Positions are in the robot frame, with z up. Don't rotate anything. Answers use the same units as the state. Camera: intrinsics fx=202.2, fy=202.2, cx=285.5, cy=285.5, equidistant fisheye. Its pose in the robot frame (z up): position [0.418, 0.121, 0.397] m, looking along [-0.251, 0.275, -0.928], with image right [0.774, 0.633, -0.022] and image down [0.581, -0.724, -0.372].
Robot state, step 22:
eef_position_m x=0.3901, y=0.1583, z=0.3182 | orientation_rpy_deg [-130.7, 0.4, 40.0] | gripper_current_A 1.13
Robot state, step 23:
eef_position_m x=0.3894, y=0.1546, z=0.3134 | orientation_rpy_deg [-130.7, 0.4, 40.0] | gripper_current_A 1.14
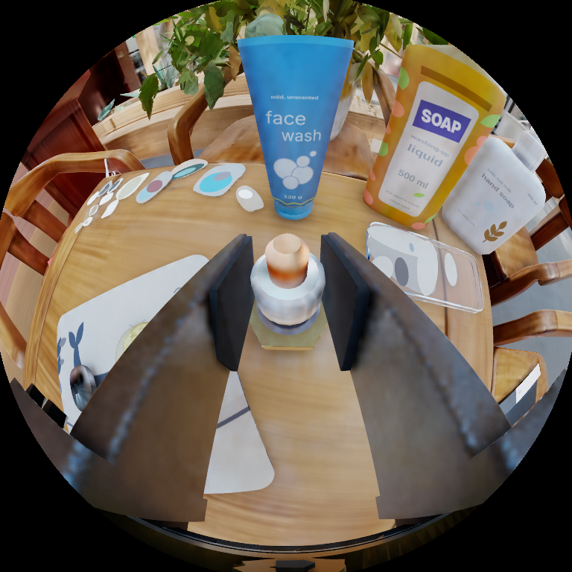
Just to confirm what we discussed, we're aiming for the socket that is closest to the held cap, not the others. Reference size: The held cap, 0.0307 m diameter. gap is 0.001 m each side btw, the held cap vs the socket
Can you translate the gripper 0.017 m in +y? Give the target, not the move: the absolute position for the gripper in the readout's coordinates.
x=0.3894, y=0.1716, z=0.3134
